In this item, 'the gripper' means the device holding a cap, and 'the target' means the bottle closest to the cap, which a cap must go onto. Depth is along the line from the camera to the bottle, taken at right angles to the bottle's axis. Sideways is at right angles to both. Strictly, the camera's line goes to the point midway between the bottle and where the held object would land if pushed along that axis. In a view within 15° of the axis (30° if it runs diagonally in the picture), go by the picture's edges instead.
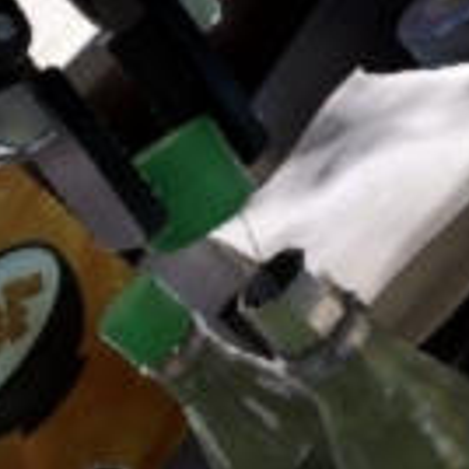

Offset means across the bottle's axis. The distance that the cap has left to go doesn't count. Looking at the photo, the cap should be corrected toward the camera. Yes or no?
No
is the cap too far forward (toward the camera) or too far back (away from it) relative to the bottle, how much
too far forward, 4 mm
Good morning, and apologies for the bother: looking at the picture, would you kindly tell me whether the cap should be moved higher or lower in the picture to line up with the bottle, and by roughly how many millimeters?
Higher, by 2 mm
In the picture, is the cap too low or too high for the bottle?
It's too low in the picture.
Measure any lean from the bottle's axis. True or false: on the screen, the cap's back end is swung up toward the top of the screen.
True
